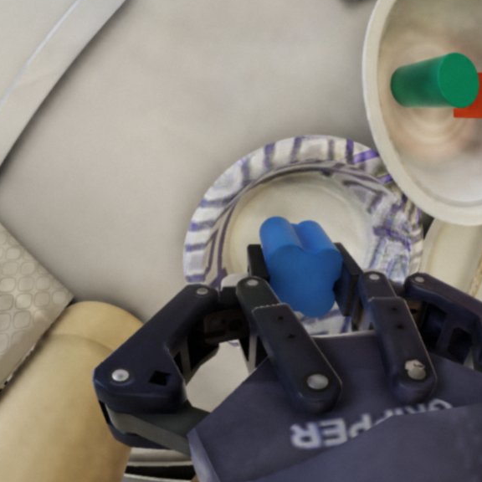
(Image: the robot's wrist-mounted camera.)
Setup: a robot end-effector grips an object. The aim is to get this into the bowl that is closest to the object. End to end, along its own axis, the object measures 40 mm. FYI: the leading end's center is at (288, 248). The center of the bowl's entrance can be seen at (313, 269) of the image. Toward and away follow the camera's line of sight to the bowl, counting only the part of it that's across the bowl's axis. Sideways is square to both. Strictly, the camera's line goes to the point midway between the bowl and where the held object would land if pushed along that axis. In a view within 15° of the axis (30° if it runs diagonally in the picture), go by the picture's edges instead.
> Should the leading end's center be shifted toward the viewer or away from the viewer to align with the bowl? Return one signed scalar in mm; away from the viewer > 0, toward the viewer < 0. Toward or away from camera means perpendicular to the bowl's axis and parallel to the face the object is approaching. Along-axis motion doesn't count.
19.6

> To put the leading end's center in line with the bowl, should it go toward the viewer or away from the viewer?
Away

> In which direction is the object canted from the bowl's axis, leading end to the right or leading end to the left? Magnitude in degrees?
1 degree left

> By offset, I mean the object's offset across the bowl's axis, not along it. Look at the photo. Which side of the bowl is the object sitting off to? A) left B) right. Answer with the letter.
A

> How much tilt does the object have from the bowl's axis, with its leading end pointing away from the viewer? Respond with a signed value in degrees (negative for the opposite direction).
-1

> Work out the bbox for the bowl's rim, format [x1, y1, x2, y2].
[204, 160, 409, 353]

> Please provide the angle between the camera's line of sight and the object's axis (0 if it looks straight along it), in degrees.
25

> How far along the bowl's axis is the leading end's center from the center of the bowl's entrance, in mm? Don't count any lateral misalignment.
1.9 mm

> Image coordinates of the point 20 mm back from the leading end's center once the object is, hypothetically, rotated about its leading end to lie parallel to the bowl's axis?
(294, 264)

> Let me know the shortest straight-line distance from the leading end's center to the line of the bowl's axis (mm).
21.2
